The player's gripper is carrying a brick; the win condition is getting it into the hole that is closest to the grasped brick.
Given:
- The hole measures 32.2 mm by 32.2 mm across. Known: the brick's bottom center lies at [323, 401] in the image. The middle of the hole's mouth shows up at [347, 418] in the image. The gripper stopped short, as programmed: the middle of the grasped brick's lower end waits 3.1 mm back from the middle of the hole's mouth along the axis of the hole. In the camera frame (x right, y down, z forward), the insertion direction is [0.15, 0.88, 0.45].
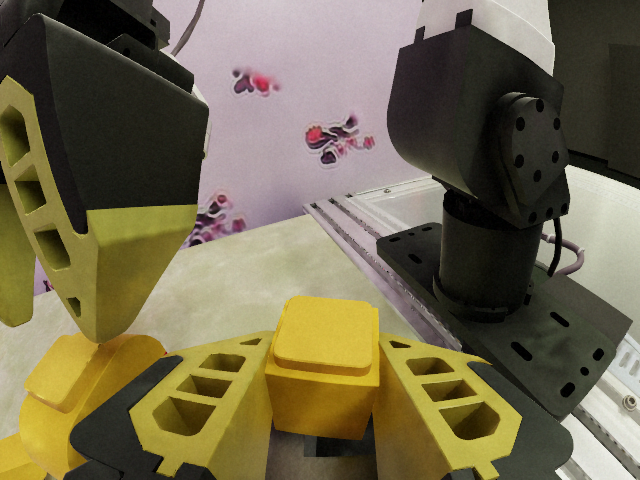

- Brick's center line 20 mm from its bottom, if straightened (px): [315, 372]
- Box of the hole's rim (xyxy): [303, 381, 394, 457]
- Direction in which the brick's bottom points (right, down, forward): [-0.01, 0.88, 0.48]

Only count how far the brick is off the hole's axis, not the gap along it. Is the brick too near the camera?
No

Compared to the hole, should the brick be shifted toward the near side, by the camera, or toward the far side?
Toward the near side, 8.7 mm.
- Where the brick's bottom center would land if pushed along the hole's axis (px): [324, 404]

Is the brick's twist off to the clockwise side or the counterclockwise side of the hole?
clockwise
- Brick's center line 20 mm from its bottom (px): [324, 373]

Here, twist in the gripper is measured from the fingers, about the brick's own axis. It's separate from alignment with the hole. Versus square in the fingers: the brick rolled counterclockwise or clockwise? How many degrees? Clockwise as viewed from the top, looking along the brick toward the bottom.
7° clockwise

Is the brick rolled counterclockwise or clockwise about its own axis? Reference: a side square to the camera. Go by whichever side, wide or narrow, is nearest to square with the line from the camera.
Clockwise

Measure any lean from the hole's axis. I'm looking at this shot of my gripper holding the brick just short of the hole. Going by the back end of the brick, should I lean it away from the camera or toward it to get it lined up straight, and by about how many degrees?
Away from the camera, 3°

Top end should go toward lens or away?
away
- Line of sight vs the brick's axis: 30°

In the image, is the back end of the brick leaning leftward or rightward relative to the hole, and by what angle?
Rightward, 9°
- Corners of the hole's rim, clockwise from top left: [308, 387], [385, 381], [394, 451], [303, 457]
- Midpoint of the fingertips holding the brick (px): [325, 343]
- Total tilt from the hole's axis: 10°
